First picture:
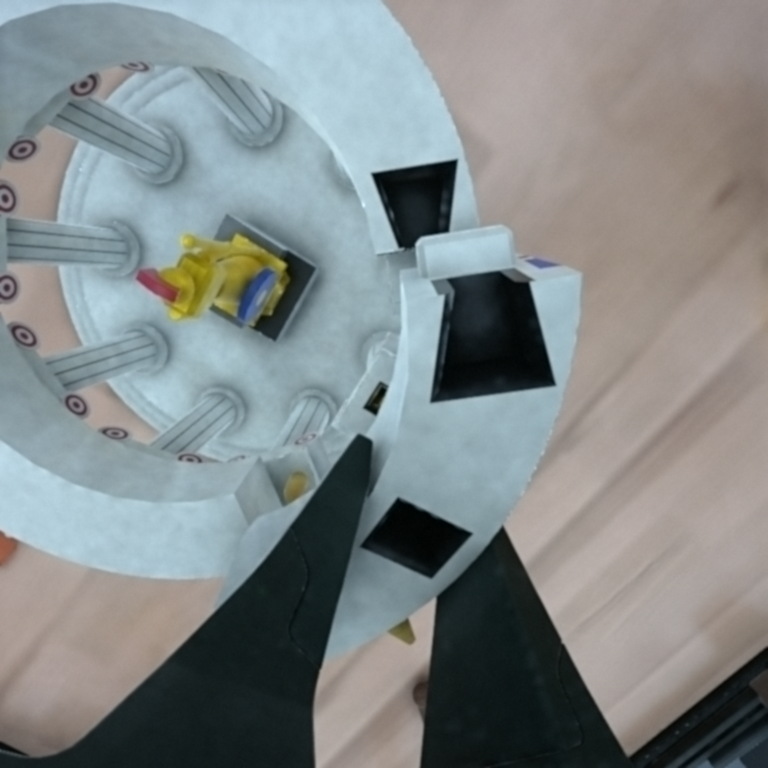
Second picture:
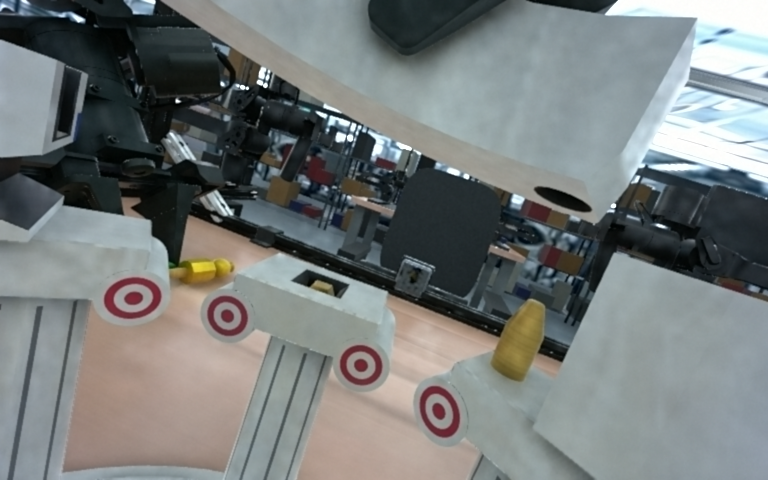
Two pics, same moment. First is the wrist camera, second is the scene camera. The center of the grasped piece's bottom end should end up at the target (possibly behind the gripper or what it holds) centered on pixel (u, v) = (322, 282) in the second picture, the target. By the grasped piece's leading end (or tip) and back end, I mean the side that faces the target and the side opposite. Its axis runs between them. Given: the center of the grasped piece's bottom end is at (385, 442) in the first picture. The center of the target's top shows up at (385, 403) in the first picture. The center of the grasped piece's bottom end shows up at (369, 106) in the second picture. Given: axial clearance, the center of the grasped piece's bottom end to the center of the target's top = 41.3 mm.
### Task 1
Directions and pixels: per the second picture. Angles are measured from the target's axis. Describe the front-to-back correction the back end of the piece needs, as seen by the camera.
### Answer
Leaning toward the camera

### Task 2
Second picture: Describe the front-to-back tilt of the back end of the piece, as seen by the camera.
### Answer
Leaning away from the camera

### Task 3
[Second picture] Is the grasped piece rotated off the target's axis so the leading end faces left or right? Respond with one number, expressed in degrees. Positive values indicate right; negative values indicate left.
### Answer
-8.9

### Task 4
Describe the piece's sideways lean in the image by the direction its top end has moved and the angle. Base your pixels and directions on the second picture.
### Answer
Right, 8.9°

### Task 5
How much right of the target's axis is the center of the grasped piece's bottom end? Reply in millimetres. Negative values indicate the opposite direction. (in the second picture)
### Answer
-1.9

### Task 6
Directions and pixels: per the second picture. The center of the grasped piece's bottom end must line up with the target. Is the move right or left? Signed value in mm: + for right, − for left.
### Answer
1.9

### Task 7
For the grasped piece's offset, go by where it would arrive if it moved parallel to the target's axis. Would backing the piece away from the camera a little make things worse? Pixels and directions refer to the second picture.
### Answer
No

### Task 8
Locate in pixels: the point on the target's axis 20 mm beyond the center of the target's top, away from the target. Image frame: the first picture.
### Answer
(385, 422)

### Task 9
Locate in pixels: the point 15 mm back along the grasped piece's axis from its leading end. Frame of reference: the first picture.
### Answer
(385, 478)

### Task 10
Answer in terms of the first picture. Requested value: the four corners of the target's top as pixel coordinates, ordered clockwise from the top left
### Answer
(381, 347), (437, 381), (388, 454), (334, 424)

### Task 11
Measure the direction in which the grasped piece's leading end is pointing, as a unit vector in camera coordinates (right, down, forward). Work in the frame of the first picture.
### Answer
[0.00, -0.42, 0.91]

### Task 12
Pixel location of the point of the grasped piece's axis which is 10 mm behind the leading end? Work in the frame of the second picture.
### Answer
(390, 63)

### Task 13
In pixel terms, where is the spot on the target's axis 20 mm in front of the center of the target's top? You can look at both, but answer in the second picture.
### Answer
(347, 202)

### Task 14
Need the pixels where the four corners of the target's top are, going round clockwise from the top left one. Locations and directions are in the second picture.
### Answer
(233, 270), (277, 251), (389, 291), (382, 324)

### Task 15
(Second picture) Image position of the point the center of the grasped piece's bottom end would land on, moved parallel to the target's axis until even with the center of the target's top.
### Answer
(314, 281)

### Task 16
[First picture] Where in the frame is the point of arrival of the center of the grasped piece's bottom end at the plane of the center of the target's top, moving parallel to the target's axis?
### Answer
(385, 397)

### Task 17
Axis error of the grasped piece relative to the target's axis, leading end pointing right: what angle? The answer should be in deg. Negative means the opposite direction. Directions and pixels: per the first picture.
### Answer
-0.4

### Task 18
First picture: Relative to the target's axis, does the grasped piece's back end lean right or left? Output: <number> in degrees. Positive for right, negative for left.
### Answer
0.4
